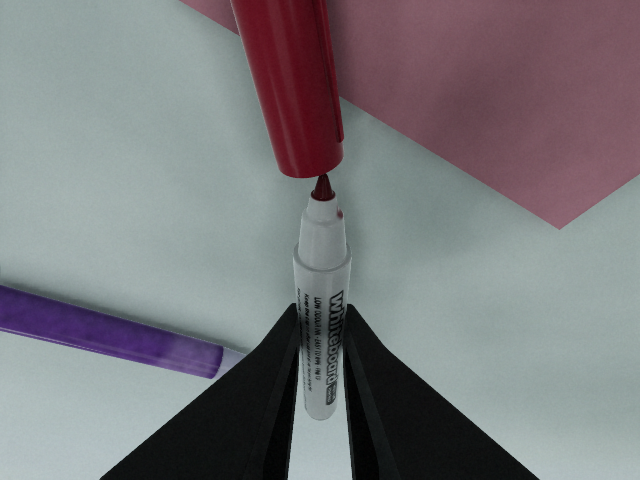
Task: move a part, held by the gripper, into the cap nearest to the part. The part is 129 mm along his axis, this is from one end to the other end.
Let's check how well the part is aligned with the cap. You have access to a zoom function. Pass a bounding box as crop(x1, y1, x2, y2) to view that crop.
crop(250, 120, 410, 280)
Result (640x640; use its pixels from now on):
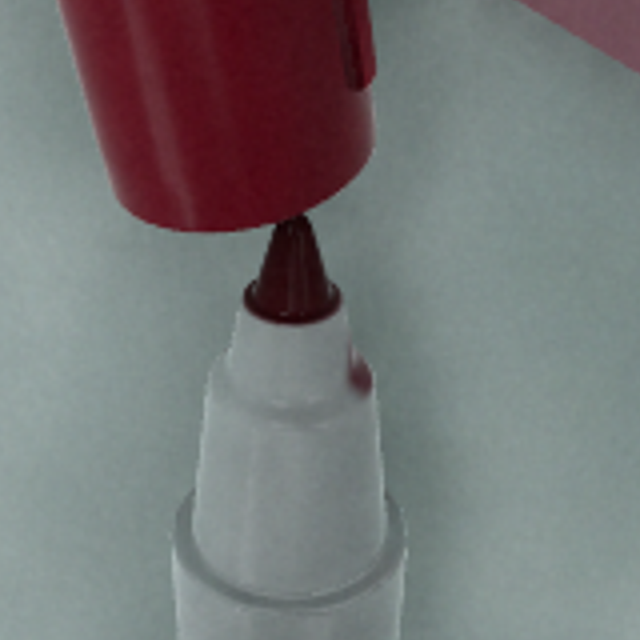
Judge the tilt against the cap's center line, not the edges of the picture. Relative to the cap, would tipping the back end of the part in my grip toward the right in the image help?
Yes
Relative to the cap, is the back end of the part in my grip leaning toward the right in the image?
No
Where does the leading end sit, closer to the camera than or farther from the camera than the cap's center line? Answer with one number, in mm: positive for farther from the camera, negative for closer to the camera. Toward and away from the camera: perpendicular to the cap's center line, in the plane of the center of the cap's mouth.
-3.3
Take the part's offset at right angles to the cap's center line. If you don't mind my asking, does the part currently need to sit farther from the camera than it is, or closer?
farther
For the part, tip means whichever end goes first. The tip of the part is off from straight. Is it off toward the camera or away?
away
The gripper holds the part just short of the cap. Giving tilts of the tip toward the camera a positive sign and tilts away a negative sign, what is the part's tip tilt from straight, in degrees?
-3°
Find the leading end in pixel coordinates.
[293, 205]
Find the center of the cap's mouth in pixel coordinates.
[243, 155]
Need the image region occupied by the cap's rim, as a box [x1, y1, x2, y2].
[126, 91, 360, 226]
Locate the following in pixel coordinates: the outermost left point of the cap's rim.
[125, 180]
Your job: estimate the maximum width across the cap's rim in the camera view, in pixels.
239 px
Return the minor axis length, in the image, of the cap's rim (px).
125 px
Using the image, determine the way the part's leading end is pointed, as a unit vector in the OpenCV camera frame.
[0.01, -0.75, -0.66]
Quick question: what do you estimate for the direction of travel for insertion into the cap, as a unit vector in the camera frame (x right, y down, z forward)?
[-0.17, -0.69, -0.70]
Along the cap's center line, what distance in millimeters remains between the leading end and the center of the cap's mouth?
1.9 mm
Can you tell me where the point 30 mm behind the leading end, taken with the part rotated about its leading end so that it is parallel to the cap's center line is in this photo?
[361, 552]
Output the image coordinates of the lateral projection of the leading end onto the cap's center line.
[249, 182]
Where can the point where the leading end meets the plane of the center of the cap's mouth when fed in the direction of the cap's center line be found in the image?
[288, 177]
